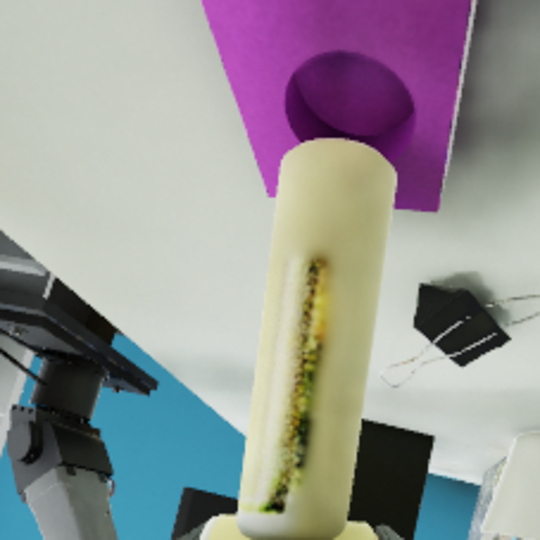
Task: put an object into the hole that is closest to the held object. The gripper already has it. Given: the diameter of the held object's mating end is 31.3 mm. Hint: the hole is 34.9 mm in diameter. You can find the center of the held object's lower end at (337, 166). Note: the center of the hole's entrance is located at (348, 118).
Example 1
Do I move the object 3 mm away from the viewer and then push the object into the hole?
Not yet. That move goes the wrong way. Swing the object's back end 9 deg to the left and 12 deg toward the viewer, pivoting on its leading end. Move the object 3 mm toward the viewer. Then push it straight in.
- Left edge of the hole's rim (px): (284, 97)
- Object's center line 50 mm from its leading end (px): (319, 356)
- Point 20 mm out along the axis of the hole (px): (331, 186)
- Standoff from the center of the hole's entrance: 12 mm
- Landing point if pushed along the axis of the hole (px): (346, 126)
